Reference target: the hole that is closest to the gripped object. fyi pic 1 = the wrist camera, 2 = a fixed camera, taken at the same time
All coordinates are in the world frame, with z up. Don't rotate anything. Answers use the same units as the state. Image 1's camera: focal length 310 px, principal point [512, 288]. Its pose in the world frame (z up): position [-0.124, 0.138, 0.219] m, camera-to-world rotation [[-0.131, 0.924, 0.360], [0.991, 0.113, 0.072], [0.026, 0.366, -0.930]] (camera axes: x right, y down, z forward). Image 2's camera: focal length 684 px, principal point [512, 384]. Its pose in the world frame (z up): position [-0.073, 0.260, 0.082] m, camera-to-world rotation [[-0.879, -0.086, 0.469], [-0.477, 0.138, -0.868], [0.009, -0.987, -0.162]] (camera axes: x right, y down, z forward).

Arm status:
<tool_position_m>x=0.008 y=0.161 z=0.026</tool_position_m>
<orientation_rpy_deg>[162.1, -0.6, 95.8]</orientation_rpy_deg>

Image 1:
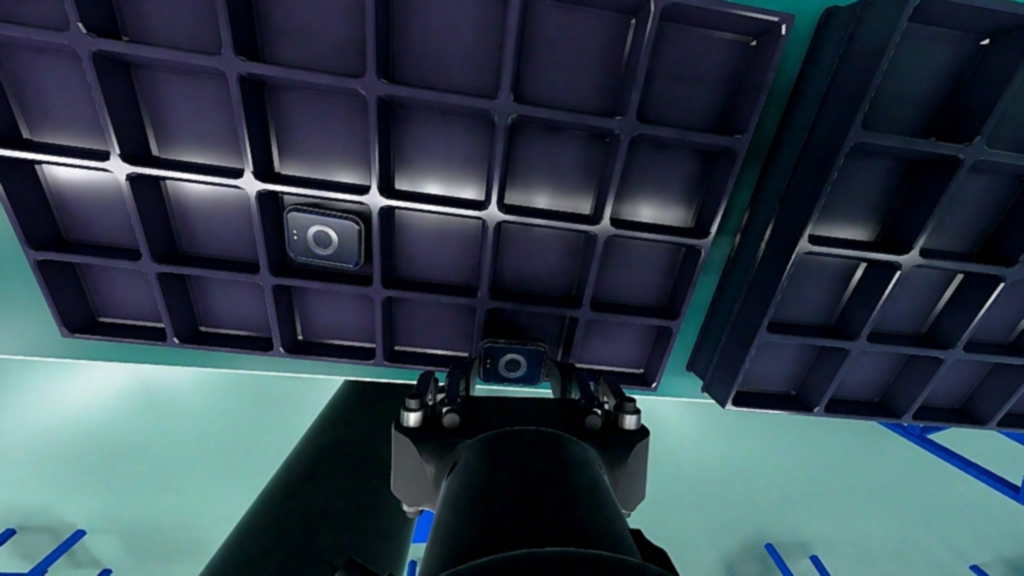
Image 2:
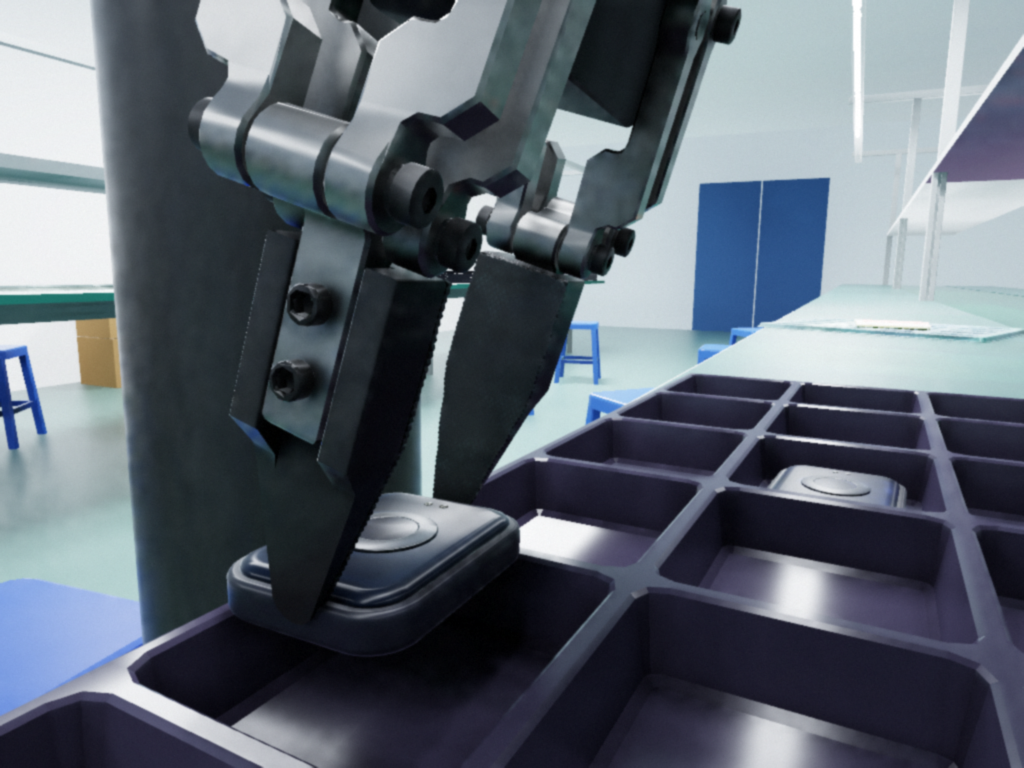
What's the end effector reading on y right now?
0.161
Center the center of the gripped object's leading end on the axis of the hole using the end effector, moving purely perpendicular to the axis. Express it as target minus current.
x=-0.011 y=0.010 z=0.000
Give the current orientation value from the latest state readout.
[162.1, -0.6, 95.8]
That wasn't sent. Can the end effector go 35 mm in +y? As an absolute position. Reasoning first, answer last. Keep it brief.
Now at x=0.008 y=0.161 z=0.026
Move by x=0.000 y=0.035 z=0.000
x: 0.008 + 0.000 = 0.008
y: 0.161 + 0.035 = 0.196
z: 0.026 + 0.000 = 0.026
Answer: x=0.008 y=0.196 z=0.026
